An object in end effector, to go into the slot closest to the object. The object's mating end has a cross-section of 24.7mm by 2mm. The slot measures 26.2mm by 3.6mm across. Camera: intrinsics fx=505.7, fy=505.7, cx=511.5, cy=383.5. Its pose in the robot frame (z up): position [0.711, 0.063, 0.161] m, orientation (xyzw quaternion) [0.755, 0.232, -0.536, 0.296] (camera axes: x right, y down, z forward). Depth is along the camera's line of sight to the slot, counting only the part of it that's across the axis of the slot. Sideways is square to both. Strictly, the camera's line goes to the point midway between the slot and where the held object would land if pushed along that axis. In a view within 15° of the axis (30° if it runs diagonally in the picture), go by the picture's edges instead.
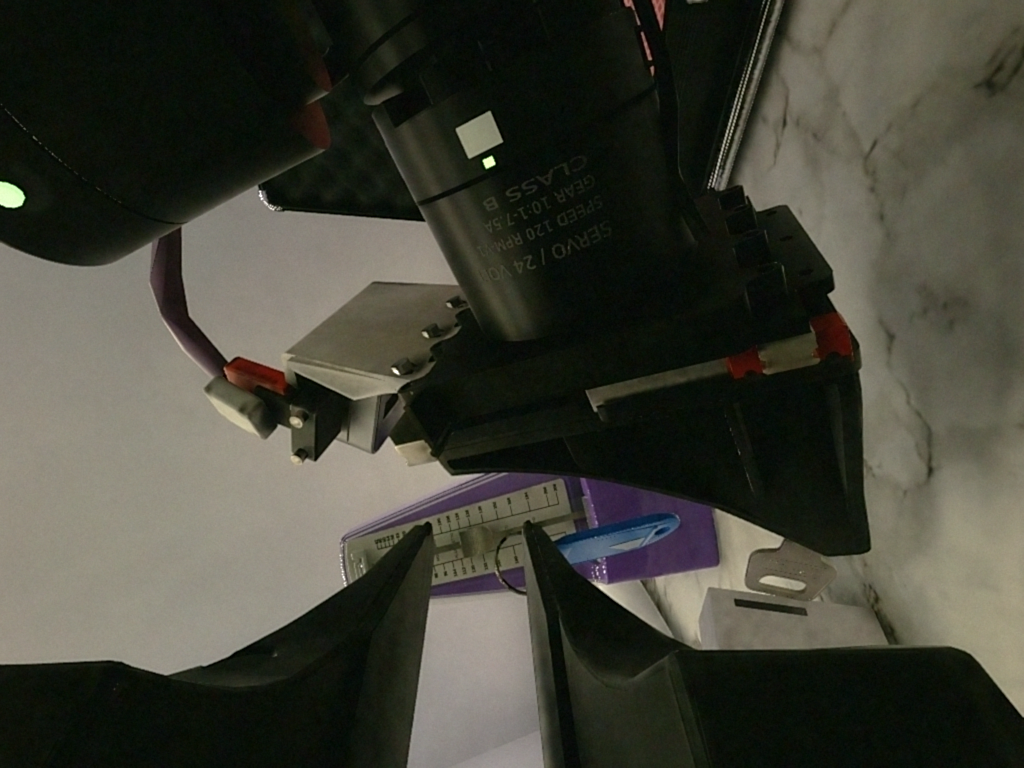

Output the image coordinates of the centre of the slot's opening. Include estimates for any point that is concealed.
(770, 607)

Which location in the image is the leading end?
(776, 593)

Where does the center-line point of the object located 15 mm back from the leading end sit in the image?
(791, 566)

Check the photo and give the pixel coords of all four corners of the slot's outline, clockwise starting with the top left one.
(733, 598), (805, 607), (808, 616), (734, 606)

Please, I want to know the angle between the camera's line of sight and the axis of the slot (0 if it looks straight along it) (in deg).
39

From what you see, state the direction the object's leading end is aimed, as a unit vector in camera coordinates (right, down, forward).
[-0.04, 0.82, 0.57]

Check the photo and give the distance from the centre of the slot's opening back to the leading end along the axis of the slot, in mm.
24.9

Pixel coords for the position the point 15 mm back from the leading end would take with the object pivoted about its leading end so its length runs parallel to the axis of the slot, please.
(788, 565)

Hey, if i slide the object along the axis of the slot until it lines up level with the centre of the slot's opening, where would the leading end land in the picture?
(758, 635)

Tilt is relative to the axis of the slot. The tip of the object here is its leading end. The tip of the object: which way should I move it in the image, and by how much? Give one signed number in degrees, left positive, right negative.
-4°

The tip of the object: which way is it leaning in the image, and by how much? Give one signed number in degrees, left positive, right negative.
4°

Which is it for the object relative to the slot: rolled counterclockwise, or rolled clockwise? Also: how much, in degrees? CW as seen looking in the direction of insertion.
3° clockwise

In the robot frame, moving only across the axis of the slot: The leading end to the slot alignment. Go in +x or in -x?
-x

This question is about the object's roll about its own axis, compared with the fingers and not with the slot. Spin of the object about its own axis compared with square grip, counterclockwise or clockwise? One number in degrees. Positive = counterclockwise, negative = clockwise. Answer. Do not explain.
1

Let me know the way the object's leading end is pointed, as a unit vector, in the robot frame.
[0.16, -0.99, 0.06]

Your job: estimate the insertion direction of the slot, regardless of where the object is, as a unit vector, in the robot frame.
[0.20, -0.98, 0.00]

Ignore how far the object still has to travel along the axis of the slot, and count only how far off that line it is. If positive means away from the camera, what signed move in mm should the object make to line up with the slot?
+14.1 mm

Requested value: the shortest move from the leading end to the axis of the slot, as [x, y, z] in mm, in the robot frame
[-7.6, -1.5, -11.8]
